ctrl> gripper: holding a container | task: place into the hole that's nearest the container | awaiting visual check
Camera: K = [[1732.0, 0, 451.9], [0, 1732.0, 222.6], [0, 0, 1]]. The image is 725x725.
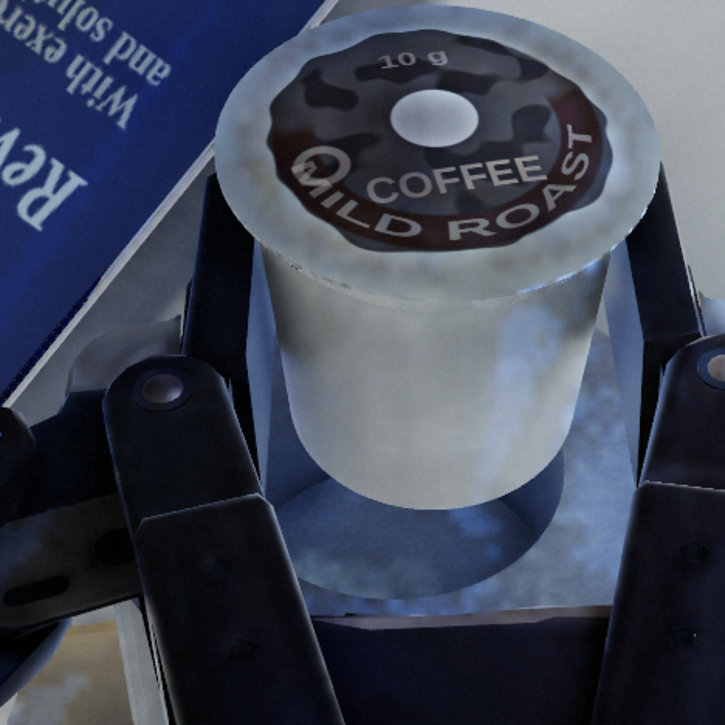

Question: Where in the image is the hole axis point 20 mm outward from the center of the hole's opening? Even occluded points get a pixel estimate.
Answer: [395, 357]
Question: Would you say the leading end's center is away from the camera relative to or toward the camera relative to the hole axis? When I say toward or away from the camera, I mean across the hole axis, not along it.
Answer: toward
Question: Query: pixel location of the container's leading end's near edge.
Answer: [431, 514]
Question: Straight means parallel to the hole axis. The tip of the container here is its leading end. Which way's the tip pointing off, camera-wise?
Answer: Away from the camera.
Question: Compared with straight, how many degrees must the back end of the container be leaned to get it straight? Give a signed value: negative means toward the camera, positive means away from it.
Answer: +3°
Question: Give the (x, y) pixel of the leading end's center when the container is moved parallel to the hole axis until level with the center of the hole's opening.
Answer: [430, 470]
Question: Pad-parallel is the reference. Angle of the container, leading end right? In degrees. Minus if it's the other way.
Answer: -2
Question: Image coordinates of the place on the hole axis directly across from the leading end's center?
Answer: [395, 388]
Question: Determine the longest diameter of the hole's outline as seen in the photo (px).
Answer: 340 px
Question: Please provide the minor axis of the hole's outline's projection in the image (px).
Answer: 257 px
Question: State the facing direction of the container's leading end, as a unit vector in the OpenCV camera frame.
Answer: [-0.02, 0.72, 0.69]
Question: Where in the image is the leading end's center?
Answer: [431, 399]
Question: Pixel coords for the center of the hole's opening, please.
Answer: [395, 460]
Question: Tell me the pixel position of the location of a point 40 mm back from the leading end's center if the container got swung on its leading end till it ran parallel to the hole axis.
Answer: [436, 160]
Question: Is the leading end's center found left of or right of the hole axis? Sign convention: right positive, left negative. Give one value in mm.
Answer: +4.8
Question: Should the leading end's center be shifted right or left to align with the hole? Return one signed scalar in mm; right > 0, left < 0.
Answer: -4.8
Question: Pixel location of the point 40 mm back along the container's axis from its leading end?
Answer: [437, 172]
